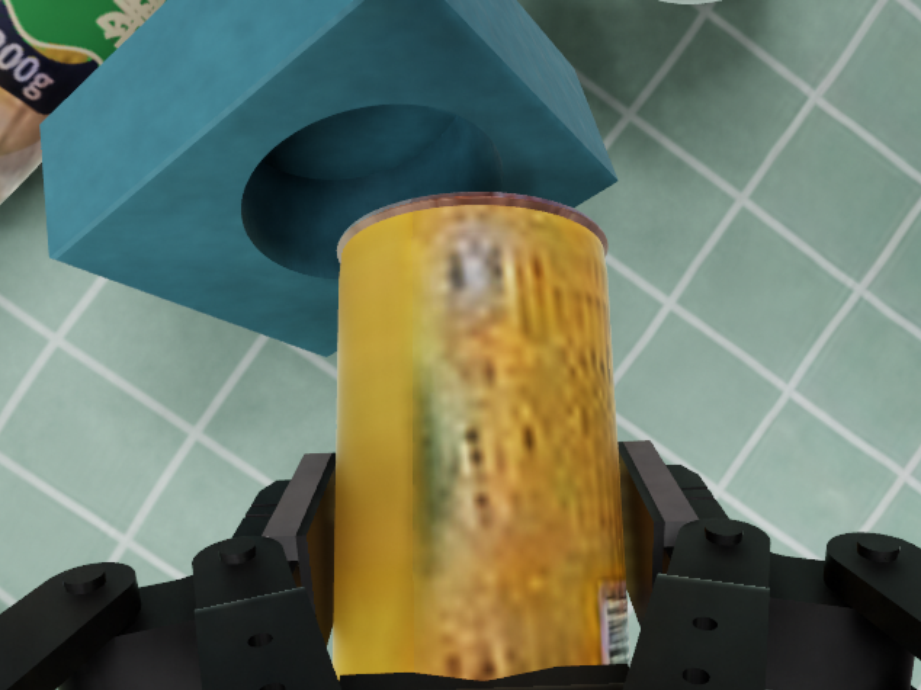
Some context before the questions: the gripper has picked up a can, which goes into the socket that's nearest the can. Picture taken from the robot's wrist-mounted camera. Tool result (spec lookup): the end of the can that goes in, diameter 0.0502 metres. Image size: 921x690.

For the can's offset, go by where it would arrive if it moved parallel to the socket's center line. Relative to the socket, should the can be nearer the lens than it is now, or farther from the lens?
Farther

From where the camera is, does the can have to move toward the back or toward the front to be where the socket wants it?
back

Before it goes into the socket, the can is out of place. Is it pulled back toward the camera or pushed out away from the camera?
Pulled back

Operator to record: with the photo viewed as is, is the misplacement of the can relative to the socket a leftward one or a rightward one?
Rightward

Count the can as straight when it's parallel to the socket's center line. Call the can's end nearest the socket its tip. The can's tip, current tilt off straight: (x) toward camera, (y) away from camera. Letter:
x

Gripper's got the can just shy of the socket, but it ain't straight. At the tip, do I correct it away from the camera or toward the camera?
Away

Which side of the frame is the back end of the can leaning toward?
Left
